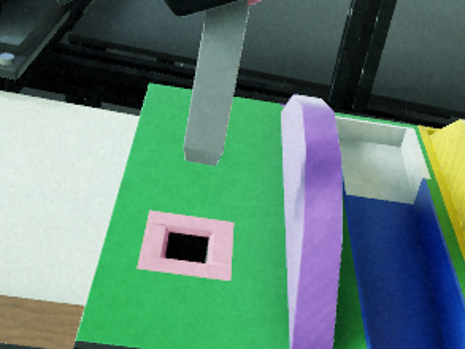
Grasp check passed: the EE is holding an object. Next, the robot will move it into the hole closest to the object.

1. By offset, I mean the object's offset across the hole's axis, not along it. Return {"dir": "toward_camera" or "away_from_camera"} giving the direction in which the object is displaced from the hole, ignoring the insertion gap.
{"dir": "away_from_camera"}
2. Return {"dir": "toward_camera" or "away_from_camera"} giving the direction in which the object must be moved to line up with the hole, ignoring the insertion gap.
{"dir": "toward_camera"}
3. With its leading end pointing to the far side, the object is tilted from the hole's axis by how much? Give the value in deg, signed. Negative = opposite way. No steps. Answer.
-14
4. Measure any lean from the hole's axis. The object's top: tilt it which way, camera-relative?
Toward the camera.
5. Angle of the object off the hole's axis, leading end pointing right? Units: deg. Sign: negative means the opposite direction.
0
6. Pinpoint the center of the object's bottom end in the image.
[201, 159]
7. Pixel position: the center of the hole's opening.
[188, 244]
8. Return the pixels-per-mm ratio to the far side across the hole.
2.4
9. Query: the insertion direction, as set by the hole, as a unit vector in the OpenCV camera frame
[-0.19, 0.86, 0.47]
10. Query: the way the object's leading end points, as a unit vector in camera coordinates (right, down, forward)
[-0.19, 0.95, 0.24]
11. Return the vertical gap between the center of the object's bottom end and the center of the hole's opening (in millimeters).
26 mm
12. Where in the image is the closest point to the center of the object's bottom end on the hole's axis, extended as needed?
[201, 165]
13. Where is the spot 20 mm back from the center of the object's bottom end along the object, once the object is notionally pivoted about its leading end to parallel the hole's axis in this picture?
[212, 91]
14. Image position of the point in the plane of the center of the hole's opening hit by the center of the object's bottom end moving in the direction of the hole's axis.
[188, 236]
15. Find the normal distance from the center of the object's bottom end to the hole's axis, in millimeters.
3 mm
